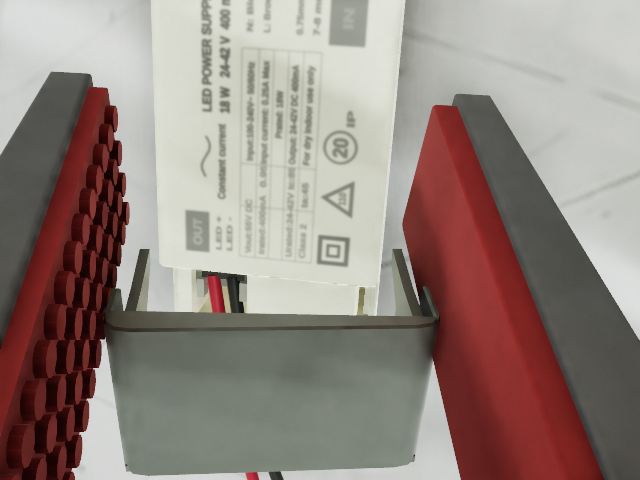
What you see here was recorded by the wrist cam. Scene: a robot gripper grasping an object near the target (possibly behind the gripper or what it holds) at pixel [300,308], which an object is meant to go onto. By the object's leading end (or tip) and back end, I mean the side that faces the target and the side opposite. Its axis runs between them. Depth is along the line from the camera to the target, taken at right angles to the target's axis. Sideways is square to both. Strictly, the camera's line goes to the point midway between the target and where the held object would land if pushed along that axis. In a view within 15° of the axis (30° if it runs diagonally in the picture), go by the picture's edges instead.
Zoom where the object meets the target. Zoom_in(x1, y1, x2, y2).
zoom_in(100, 110, 470, 480)
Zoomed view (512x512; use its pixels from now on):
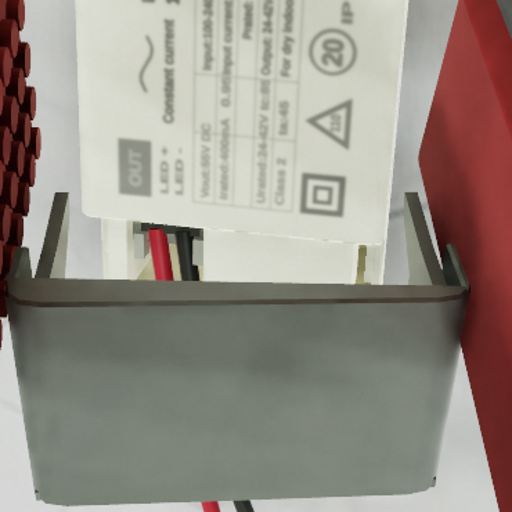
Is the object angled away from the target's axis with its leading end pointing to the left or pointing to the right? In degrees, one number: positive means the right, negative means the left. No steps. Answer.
-16
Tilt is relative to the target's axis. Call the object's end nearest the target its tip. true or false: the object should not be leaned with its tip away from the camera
false
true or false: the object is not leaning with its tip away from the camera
true
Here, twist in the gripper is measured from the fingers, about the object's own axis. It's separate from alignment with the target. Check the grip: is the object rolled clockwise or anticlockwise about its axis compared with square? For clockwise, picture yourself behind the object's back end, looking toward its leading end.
Anticlockwise
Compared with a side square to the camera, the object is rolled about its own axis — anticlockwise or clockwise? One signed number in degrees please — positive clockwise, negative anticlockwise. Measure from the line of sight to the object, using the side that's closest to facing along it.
3
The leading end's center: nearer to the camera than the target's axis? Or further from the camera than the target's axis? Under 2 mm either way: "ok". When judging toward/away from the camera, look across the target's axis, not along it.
Nearer
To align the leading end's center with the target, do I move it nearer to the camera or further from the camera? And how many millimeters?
Further, 9 mm
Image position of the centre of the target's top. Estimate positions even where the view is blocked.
(277, 274)
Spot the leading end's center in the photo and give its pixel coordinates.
(238, 279)
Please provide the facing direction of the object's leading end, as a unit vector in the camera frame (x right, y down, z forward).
[-0.08, -0.53, 0.85]
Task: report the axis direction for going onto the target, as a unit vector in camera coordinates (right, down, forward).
[0.13, -0.33, 0.93]
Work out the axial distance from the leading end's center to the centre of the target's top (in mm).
23 mm
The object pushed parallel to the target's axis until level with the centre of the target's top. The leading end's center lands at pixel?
(274, 201)
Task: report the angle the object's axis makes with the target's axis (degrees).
17°
